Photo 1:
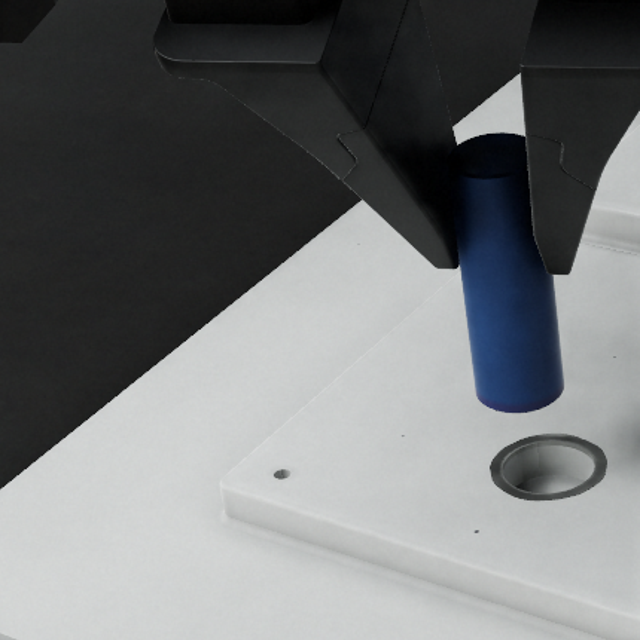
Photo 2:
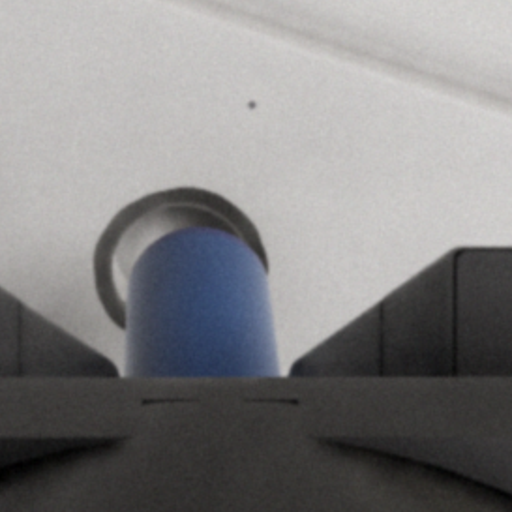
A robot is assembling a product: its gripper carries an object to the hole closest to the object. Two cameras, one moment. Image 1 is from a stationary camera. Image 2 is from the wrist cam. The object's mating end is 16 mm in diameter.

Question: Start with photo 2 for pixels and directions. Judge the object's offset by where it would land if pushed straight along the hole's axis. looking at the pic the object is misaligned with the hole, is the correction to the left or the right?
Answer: to the left
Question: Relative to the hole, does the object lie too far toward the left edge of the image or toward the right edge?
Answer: It lies too far toward the right edge.
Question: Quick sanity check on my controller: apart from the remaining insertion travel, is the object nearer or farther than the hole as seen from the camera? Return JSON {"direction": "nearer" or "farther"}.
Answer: {"direction": "nearer"}
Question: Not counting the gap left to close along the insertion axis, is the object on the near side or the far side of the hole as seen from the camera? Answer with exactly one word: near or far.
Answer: near
